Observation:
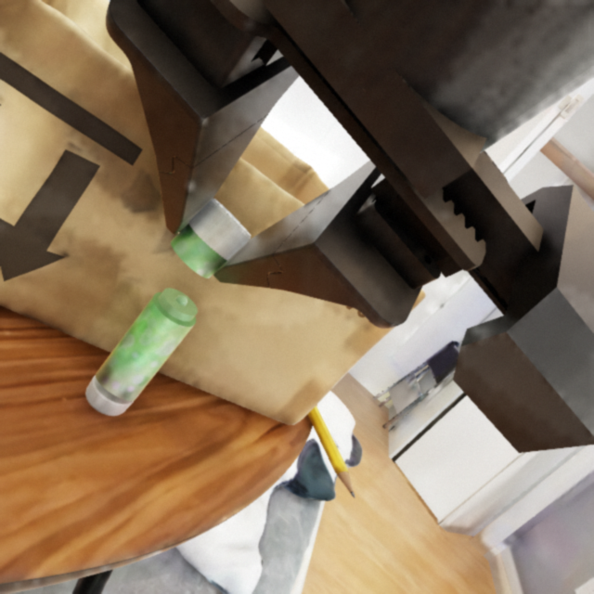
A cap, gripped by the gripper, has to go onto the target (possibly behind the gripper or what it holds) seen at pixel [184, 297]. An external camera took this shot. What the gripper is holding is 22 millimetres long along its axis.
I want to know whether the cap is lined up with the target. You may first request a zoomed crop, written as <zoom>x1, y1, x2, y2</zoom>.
<zoom>120, 200, 250, 330</zoom>
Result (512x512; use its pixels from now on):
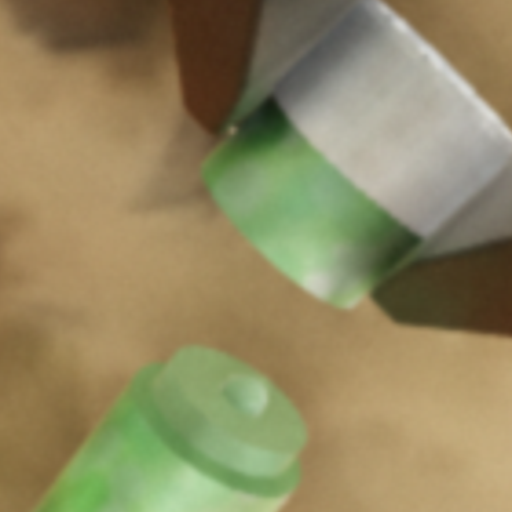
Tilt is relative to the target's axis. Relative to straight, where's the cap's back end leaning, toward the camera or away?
It's leaning away from the camera.
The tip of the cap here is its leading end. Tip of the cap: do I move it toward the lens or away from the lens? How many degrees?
Away from the lens, 7°
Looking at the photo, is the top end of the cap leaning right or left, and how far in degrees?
Right, 7°
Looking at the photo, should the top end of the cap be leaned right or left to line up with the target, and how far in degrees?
Left, 7°
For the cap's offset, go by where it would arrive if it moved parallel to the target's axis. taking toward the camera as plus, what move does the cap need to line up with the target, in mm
-2.8 mm
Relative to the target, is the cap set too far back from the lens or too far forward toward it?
Too far forward toward the lens, 2.8 mm.
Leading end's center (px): (279, 234)
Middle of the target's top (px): (253, 382)
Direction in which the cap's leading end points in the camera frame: [-0.73, 0.67, 0.14]
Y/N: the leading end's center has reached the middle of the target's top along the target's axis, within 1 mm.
No
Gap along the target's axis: 14.6 mm
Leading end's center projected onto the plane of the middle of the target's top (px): (188, 349)
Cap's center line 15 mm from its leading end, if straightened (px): (377, 110)
